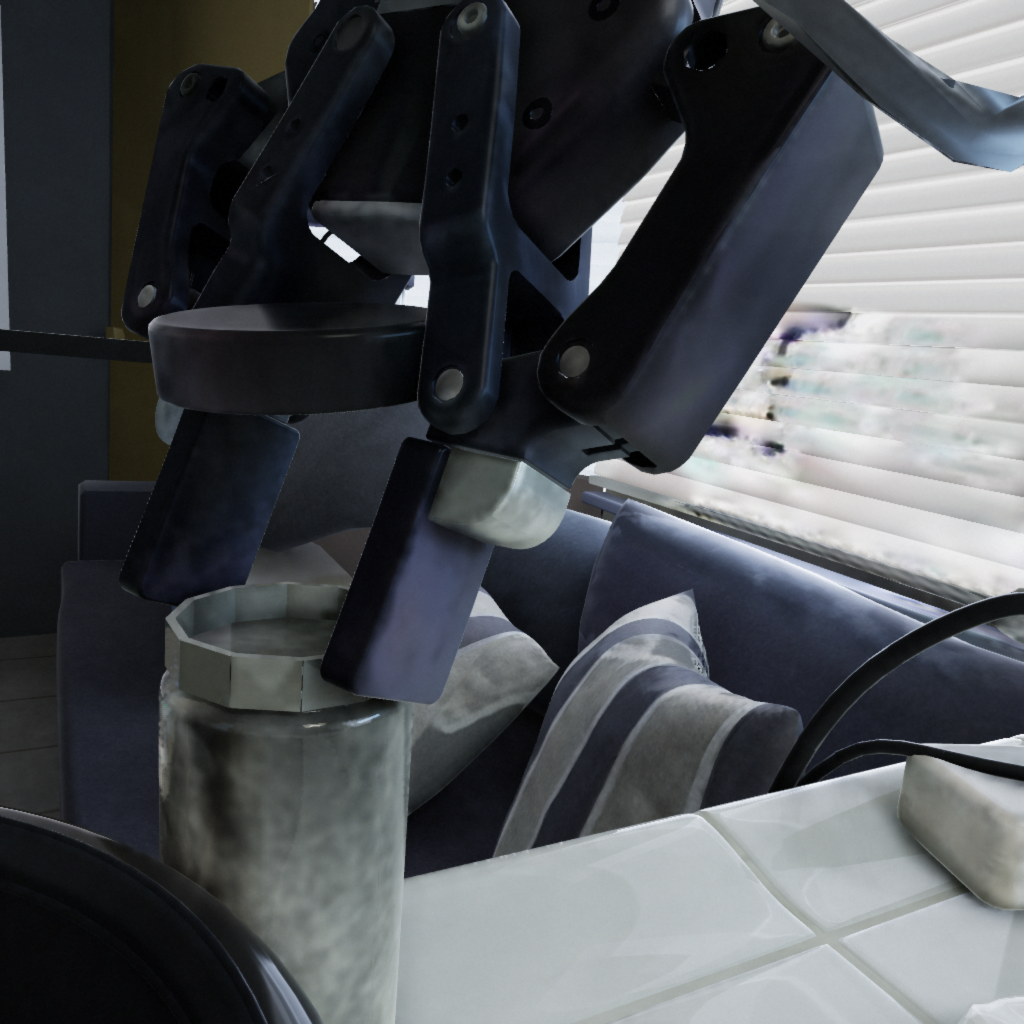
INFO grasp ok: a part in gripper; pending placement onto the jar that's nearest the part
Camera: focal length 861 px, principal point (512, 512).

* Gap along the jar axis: 37.1 mm
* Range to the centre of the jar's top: 14.6 cm
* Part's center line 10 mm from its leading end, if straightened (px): (311, 321)
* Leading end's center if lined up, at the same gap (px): (302, 386)
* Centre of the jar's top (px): (293, 616)
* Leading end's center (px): (308, 385)
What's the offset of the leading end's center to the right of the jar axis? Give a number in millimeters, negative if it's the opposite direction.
1.0
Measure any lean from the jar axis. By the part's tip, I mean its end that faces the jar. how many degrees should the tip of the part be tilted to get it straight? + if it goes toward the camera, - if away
+6.1°
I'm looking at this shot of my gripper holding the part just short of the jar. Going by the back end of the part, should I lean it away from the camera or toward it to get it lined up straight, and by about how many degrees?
Away from the camera, 6.1°
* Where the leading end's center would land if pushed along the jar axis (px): (299, 610)
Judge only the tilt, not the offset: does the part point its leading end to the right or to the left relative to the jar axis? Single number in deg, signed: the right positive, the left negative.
6.4
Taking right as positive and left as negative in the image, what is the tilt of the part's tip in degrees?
6.4°
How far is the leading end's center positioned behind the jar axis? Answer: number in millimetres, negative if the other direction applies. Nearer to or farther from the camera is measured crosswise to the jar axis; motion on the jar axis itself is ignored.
3.1
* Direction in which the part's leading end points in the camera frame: [0.00, 0.95, 0.32]
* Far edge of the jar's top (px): (295, 582)
